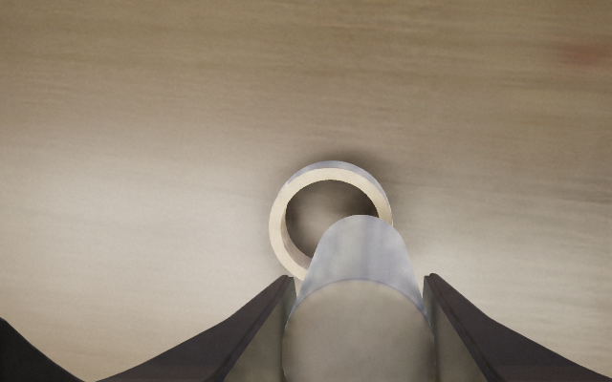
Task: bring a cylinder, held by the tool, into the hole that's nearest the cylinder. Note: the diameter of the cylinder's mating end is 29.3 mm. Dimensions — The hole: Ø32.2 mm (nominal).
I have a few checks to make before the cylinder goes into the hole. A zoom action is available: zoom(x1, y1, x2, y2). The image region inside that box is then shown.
zoom(220, 72, 530, 382)
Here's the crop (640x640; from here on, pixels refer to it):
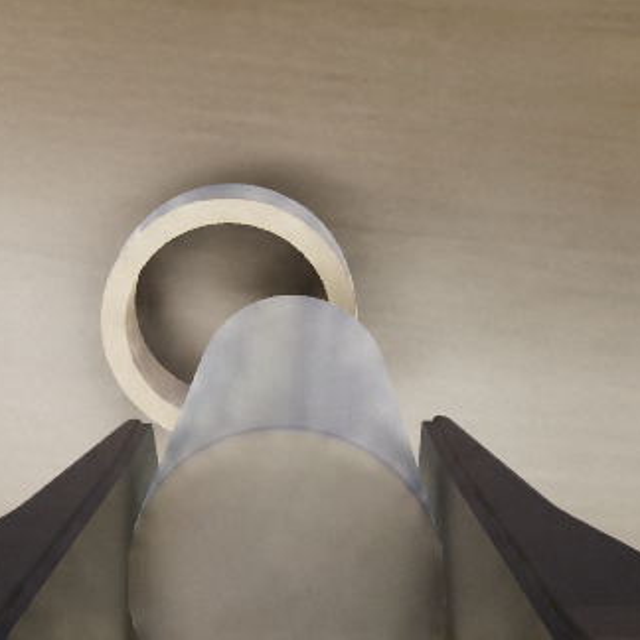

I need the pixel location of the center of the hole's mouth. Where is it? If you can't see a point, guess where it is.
x=227, y=323

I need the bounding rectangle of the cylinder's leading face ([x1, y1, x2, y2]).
[197, 294, 388, 480]

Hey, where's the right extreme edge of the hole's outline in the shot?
x=332, y=329

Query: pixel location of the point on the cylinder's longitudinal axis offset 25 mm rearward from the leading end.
x=291, y=425

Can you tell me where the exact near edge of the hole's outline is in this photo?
x=232, y=222

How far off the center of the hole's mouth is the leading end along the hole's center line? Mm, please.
Unclear from nearly end-on: roughly 0 to 24 mm. A look from the side would help.

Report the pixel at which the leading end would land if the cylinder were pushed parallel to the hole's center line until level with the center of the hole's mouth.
x=292, y=376

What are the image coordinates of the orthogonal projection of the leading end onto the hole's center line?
x=226, y=334

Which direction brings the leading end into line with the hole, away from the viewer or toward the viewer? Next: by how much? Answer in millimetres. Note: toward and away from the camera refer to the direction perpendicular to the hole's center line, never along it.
8.0 mm toward

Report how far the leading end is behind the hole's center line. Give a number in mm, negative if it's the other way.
+8.0

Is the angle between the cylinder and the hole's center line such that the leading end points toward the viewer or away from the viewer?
away

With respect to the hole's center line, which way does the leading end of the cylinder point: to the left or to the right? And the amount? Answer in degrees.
1° right

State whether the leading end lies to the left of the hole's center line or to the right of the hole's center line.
right

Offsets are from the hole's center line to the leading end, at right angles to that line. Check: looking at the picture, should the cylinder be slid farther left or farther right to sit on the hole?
Farther left

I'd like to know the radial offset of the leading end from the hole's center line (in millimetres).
13.3
